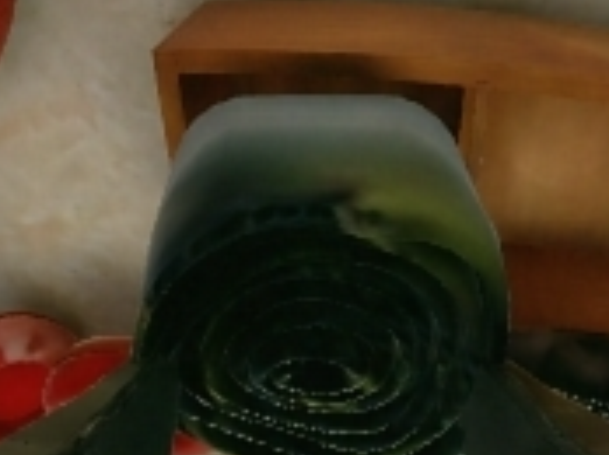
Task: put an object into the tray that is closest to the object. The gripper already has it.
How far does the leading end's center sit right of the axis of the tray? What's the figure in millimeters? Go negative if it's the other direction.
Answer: -0.7
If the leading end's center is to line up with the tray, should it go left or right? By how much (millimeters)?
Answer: 0.7 mm right
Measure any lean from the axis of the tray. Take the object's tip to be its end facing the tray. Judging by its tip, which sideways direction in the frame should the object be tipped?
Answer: Right
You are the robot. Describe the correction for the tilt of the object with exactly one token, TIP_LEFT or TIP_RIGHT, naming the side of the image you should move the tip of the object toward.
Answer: TIP_RIGHT
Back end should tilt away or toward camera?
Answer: away
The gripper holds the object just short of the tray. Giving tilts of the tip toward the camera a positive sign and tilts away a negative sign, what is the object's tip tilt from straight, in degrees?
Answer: -4°
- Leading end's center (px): [317, 221]
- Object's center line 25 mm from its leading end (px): [316, 275]
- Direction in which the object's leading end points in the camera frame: [0.01, -0.68, 0.74]
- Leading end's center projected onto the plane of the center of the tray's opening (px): [322, 203]
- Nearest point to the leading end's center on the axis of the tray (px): [320, 220]
